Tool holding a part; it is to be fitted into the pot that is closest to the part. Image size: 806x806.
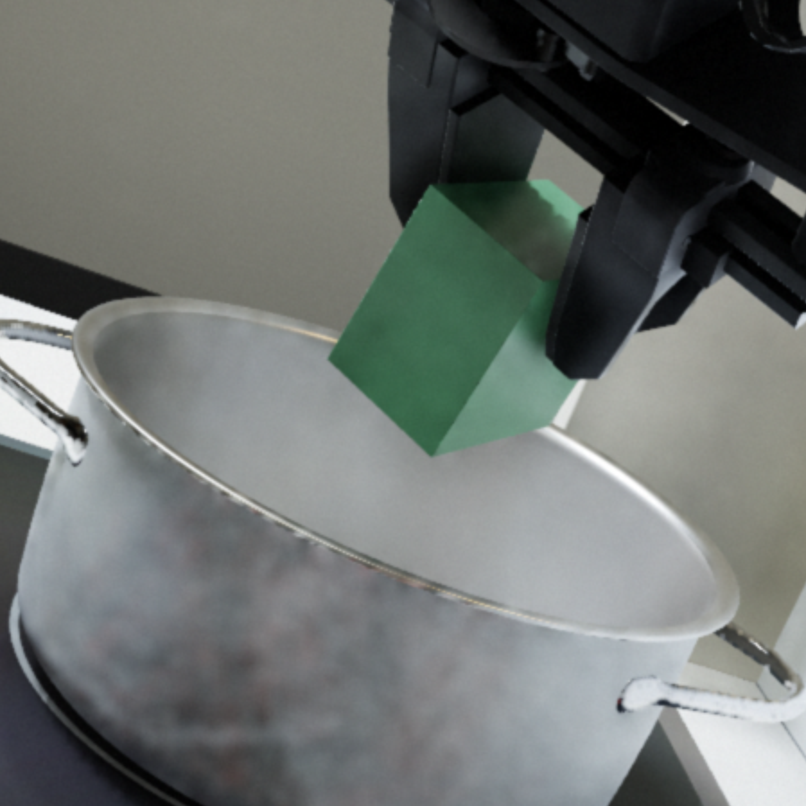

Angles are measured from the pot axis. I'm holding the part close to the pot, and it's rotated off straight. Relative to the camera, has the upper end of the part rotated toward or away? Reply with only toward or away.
toward

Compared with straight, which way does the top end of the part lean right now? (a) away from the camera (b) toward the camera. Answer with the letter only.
b

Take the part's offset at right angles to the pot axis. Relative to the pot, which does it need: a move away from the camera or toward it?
toward

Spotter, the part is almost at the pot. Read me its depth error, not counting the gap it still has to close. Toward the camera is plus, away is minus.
-8 mm

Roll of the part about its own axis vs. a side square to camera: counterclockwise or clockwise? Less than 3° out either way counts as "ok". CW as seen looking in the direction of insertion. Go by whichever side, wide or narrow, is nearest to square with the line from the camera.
Clockwise

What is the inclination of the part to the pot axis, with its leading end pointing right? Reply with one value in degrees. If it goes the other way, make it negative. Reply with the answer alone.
-8.2

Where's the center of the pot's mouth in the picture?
[413, 448]

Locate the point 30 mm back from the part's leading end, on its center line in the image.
[527, 257]

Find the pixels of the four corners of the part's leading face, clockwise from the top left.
[326, 359], [450, 338], [548, 426], [431, 458]

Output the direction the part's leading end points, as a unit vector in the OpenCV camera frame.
[-0.49, 0.79, 0.37]

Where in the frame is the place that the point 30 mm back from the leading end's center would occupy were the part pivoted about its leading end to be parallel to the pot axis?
[507, 237]

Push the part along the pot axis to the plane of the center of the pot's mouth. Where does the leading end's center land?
[423, 437]
